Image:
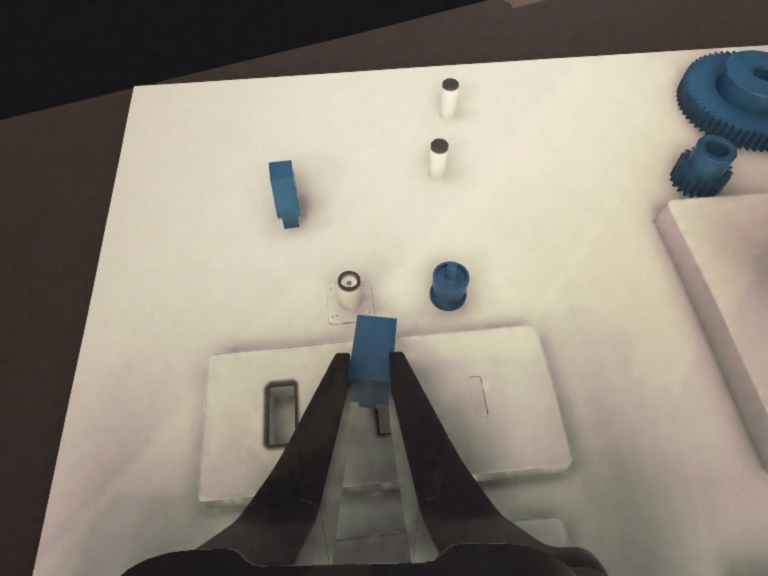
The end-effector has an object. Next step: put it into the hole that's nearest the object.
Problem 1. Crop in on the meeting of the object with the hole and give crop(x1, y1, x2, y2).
crop(300, 300, 450, 450)
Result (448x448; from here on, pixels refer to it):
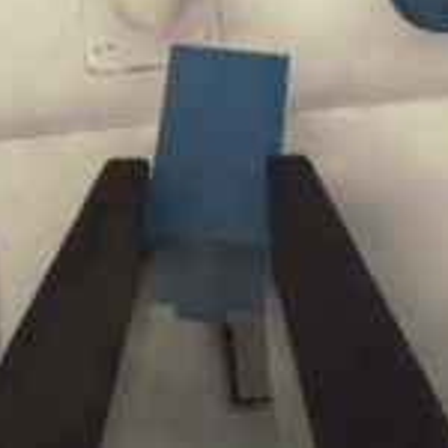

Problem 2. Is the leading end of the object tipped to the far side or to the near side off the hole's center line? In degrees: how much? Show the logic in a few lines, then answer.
If it were straight, the object would be seen about 23° from end-on
It's seen about 24° from end-on
Its top leans 24 - 23 = 1° to the far side, so its leading end points to the near side
Final answer: Near side, 1°

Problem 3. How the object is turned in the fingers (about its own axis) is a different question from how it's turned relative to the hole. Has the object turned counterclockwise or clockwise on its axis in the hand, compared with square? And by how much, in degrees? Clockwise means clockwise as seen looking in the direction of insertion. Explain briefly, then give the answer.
Across its leading end, its midline runs from (184, 248) to (255, 255)
Square in the fingers, that would run from (183, 252) to (255, 251)
So it's rolled about 7° clockwise
Final answer: Clockwise, 7°

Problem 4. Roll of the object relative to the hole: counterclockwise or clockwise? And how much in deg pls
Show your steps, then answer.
Across its leading end, its midline runs from (184, 248) to (255, 255)
Matched to the hole, that would run from (183, 255) to (255, 248)
So it's rolled about 12° clockwise
Final answer: Clockwise, 12°

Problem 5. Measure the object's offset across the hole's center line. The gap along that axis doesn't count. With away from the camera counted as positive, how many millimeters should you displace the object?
-4.7 mm

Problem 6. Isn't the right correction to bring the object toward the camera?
Yes

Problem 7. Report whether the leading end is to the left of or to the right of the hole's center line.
Left

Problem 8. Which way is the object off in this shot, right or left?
It's off to the left.

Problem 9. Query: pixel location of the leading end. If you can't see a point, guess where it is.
(219, 251)

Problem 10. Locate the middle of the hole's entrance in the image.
(280, 306)

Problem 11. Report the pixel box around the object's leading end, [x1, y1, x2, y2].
[175, 180, 260, 323]

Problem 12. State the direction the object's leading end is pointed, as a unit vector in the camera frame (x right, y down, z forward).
[-0.01, 0.55, 0.83]

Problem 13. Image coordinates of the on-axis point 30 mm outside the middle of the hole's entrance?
(285, 193)

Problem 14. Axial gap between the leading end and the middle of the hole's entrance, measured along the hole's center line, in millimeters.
4.3 mm

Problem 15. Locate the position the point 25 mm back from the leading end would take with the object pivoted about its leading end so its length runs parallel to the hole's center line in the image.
(215, 152)

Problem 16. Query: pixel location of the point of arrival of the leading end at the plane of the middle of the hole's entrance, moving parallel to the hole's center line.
(220, 266)
